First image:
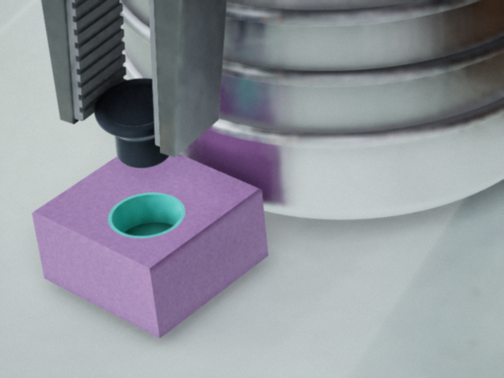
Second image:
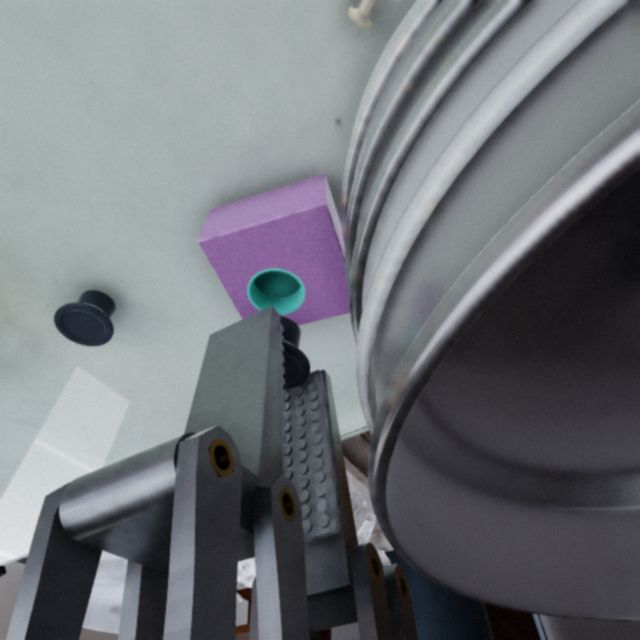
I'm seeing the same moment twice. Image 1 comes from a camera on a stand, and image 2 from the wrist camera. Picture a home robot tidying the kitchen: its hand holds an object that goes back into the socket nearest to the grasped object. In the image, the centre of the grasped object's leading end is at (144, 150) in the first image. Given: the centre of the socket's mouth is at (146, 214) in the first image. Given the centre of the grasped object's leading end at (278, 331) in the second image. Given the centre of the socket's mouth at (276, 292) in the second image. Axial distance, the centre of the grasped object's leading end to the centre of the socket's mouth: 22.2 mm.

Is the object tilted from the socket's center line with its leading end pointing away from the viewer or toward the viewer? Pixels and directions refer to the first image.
Away
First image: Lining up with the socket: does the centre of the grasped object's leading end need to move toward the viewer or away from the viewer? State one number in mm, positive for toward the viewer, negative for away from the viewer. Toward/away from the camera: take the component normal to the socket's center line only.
1
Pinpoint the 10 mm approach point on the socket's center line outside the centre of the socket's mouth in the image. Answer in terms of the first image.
(142, 187)
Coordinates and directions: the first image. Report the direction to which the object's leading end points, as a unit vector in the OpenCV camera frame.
[0.08, 0.75, 0.66]
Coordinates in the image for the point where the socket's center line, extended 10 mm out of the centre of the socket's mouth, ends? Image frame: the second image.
(274, 308)
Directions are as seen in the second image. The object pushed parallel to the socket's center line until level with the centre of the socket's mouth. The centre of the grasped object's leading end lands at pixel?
(281, 293)
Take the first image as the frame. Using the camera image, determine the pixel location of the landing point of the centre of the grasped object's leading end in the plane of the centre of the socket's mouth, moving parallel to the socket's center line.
(153, 212)
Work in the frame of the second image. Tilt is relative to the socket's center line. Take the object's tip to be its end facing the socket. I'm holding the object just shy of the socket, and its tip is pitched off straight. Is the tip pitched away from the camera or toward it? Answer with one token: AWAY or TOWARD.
TOWARD
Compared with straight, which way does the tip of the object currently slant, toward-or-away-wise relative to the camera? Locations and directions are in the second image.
Toward the camera
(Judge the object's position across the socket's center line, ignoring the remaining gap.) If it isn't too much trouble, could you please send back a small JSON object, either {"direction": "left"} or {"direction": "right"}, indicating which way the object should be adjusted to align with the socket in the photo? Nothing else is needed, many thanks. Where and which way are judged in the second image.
{"direction": "left"}
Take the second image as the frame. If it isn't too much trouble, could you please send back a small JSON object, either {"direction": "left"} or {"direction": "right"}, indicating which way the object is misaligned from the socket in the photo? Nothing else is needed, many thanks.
{"direction": "right"}
